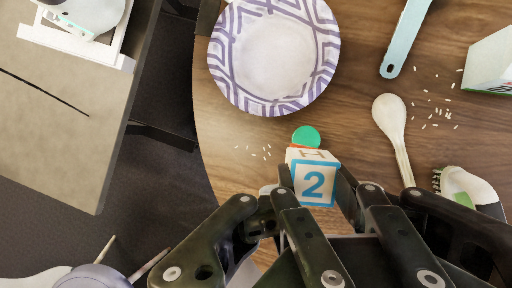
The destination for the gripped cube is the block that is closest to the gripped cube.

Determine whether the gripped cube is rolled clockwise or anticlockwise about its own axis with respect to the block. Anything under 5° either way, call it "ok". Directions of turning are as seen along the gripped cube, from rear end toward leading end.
Anticlockwise
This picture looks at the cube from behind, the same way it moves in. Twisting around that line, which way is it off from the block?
Counterclockwise.
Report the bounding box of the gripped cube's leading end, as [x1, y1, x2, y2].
[282, 146, 328, 188]
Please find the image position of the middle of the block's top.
[304, 165]
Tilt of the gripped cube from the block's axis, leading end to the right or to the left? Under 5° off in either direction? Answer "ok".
Left
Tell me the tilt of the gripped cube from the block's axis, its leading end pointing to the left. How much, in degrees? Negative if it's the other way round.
8.2
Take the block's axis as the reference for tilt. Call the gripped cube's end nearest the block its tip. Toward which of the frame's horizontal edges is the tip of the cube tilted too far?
Toward the top edge
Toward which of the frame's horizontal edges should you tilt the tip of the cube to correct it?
Toward the bottom edge
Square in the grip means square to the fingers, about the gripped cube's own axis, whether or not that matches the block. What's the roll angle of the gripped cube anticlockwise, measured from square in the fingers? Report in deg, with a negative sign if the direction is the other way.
-6.9
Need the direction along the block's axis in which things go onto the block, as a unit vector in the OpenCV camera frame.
[0.17, -0.02, 0.99]
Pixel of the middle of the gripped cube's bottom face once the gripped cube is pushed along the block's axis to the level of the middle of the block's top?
[304, 166]
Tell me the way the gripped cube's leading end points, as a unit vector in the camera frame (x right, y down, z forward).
[0.02, -0.23, 0.97]
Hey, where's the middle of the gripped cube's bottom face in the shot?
[304, 168]
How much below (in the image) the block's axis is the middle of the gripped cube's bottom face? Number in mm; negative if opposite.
0.6
